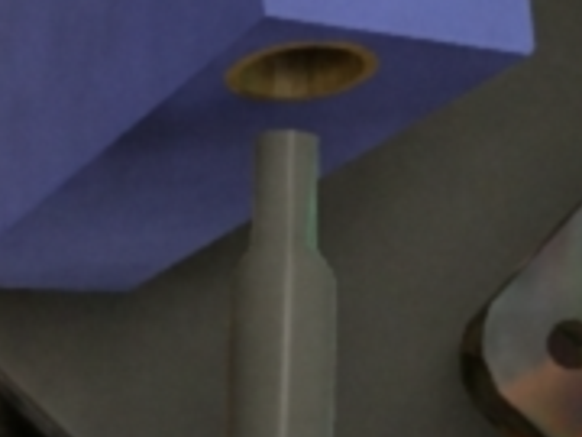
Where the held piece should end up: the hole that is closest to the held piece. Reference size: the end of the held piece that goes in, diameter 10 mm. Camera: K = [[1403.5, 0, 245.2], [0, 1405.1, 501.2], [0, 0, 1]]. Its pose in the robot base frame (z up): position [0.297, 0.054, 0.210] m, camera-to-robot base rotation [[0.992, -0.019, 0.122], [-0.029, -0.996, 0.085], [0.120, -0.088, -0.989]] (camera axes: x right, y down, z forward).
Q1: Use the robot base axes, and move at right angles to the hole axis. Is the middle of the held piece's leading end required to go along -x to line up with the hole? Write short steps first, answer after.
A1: Move right ≈ 2.0 mm, along [0.98, 0.06, 0.19]
Move farther from the camera ≈ -3.8 mm, along [0.19, 0.01, -0.98]
x: 2.0 × 0.98 + -3.8 × 0.19 = 1.2 mm
Final answer: No
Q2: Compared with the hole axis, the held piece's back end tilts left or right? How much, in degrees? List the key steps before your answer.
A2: Leading end at (285, 138)
20 mm back along its center line: (280, 353)
If it were straight, that would be at (307, 350)
The difference has a component of 26.6 px left
At about 10.81 px/mm, that's 26.6 / 10.81 = 2.5 mm
Its back end leans asin(2.5 / 20) = 7° that way, so its leading end points right
Final answer: Left, 7°
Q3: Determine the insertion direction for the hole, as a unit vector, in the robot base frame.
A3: [-0.07, 1.00, 0.00]
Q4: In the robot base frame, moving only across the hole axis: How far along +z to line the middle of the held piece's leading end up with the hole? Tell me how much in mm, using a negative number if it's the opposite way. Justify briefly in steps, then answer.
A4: Move right ≈ 2.0 mm, along [0.98, 0.06, 0.19]
Move farther from the camera ≈ -3.8 mm, along [0.19, 0.01, -0.98]
z: 2.0 × 0.19 + -3.8 × -0.98 = 4.1 mm
Final answer: 4.1
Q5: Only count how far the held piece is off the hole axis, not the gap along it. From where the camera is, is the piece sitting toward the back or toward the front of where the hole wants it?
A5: back
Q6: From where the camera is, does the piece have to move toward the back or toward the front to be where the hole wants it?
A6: front
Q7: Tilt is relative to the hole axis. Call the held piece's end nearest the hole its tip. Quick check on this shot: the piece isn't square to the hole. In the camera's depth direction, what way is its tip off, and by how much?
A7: Toward the camera, 4°
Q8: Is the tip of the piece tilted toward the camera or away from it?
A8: toward
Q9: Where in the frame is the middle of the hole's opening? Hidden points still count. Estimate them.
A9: (301, 72)
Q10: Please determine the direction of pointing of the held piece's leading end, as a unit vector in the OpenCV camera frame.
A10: [0.02, -1.00, -0.01]
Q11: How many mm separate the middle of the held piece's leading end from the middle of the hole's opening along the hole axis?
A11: 4.6 mm
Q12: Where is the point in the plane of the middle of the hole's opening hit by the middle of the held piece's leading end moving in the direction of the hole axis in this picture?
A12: (281, 90)
